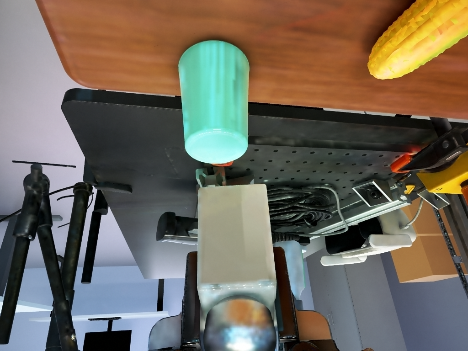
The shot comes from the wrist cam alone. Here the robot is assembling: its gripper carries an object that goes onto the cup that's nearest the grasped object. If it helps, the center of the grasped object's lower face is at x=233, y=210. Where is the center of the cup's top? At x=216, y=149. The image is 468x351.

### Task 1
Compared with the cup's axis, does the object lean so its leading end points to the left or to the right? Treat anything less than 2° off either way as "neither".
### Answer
neither
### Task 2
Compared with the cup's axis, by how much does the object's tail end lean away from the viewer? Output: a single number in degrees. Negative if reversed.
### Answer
-28
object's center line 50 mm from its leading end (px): x=237, y=291
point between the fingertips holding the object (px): x=236, y=259
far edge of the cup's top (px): x=217, y=164
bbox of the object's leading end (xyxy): [198, 182, 266, 235]
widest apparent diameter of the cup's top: 62 px
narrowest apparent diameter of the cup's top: 34 px
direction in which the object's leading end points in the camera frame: [-0.03, -0.56, 0.83]
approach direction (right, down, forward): [-0.05, -0.89, 0.46]
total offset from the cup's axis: 8.3 mm
